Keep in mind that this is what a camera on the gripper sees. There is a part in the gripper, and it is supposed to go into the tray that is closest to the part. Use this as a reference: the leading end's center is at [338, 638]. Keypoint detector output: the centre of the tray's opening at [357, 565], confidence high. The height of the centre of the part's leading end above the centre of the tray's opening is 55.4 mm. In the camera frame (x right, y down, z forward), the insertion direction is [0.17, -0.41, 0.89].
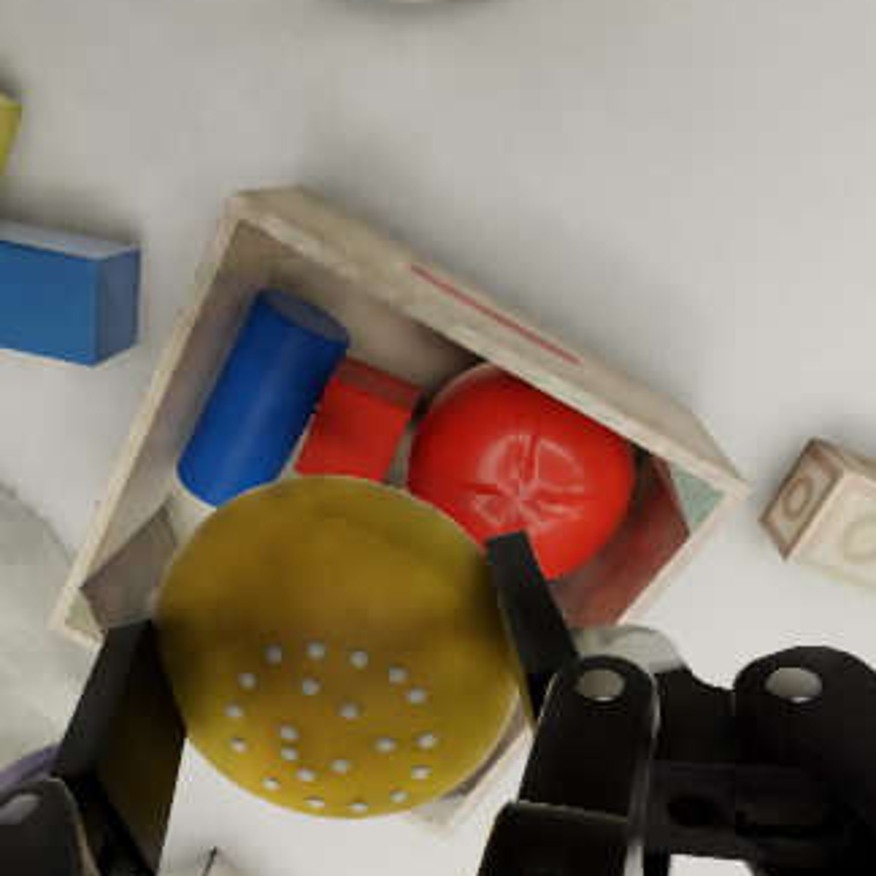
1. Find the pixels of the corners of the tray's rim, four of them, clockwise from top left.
[241, 211], [724, 494], [443, 829], [63, 622]

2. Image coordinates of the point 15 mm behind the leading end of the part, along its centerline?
[322, 685]

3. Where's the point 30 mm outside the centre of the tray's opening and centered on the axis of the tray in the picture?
[335, 625]

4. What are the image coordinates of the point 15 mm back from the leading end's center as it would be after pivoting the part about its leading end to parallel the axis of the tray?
[322, 684]

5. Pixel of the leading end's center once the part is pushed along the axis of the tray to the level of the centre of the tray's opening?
[380, 520]

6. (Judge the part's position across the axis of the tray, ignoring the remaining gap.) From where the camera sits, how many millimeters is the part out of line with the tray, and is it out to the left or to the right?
1.4 mm, to the right

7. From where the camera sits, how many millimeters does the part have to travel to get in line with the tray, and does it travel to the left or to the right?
1.4 mm, to the left

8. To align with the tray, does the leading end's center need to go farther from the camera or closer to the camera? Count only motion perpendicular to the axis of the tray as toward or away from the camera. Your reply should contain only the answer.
farther

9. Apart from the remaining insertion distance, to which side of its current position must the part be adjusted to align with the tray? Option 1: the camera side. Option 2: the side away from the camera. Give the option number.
2
